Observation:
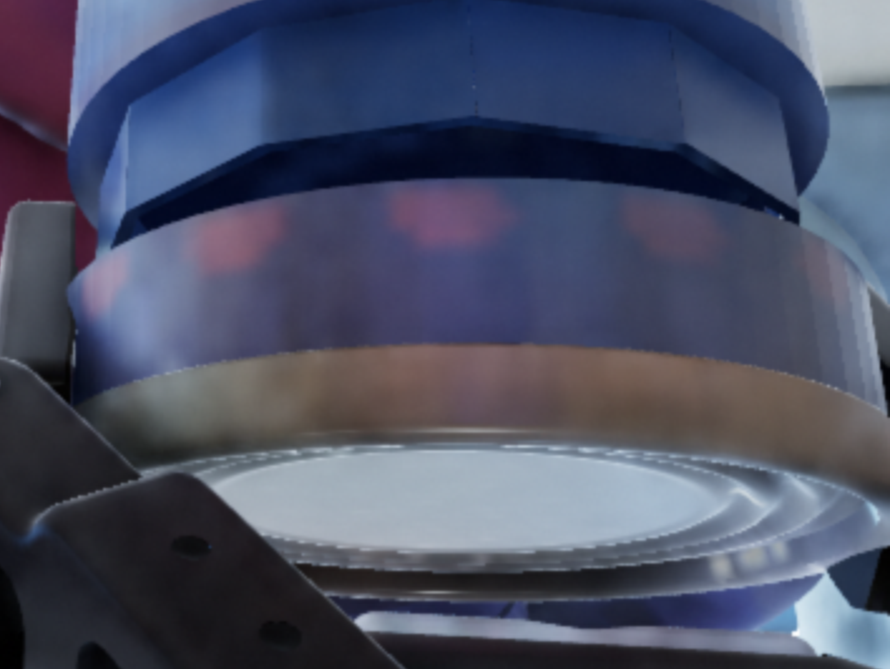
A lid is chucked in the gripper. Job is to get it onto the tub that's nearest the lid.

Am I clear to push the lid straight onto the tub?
Not yet. Tilt the lid's rear end 4 degrees closer to the camera, pivoting on its leading end. Then slide it straight on.
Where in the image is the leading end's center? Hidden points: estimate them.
(441, 331)
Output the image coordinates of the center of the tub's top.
(433, 291)
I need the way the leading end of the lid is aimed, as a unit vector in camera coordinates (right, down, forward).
[0.05, -0.92, 0.40]
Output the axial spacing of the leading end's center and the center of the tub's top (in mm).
4
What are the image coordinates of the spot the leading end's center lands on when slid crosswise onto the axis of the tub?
(435, 330)
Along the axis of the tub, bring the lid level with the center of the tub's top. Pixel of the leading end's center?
(439, 292)
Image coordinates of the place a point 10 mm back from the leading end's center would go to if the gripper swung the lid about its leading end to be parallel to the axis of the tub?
(447, 432)
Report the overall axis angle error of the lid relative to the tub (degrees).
4
